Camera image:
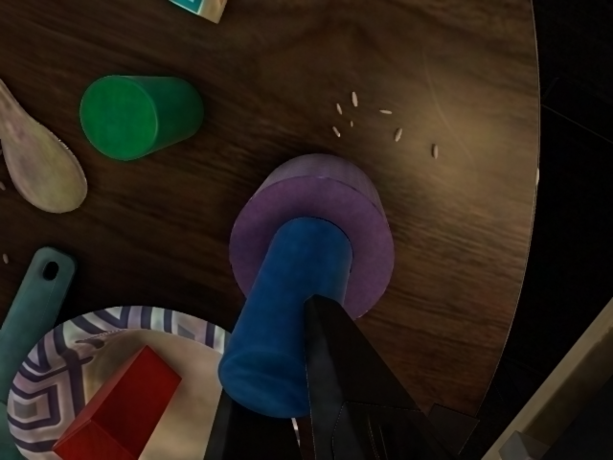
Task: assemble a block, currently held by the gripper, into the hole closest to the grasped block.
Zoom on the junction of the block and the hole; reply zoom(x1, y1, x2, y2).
zoom(130, 130, 460, 460)
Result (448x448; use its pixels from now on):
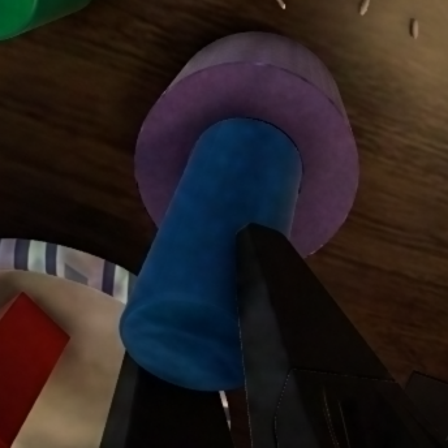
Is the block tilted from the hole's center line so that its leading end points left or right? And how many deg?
right, 4°
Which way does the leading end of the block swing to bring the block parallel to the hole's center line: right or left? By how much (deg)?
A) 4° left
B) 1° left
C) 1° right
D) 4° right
A
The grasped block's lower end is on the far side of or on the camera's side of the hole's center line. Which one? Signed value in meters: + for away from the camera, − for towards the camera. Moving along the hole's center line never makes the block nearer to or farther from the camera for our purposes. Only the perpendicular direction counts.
-0.006
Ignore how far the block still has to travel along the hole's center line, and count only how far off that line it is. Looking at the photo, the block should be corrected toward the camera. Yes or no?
No
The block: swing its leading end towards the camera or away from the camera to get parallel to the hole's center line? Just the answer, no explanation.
away
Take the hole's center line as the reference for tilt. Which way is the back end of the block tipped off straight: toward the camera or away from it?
The back end is tipped away from the camera.
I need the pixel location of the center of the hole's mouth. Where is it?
(245, 173)
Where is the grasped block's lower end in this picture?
(247, 161)
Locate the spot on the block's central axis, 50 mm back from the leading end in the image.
(204, 306)
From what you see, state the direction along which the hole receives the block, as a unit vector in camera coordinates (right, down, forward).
[0.08, -0.31, 0.95]
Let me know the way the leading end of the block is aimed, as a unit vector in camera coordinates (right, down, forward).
[0.19, -0.57, 0.80]
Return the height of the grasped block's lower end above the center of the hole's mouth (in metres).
0.007 m
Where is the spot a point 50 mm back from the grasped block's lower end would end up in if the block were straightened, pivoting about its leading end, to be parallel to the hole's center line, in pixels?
(231, 251)
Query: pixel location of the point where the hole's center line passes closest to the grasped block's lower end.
(243, 182)
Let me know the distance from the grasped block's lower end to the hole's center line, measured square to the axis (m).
0.006 m
